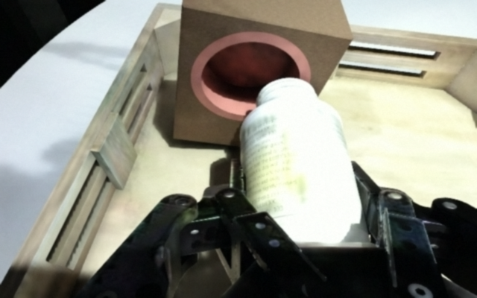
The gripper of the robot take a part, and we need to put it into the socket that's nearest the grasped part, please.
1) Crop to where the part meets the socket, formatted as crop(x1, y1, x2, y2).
crop(140, 0, 430, 290)
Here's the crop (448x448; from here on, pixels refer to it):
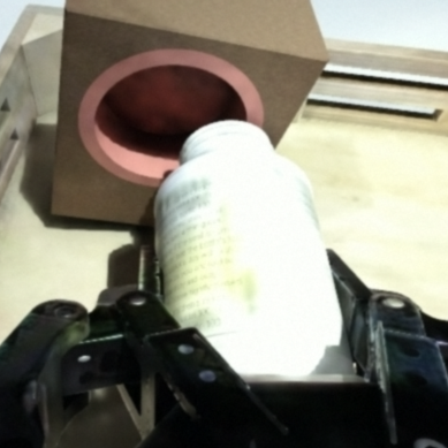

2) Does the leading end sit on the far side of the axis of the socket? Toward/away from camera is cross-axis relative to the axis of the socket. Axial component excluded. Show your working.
Leading end at (225, 152), socket at (170, 129)
Gap along the axis ≈ 1.5 mm
Pushed straight in, it lands at (225, 149)
Its miss has a component of 25.7 px away from the camera
Scale that way ≈ 1.87 px/mm
Offset = 25.7 / 1.87 = 13.7 mm
Final answer: Yes

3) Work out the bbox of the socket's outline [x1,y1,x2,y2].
[94, 64, 246, 178]

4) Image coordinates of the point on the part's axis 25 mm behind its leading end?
(231, 203)

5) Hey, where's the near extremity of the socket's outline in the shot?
(161, 65)

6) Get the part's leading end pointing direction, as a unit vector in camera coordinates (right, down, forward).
[0.00, -0.83, 0.56]

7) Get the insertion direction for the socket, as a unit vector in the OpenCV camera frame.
[0.00, -0.83, 0.56]
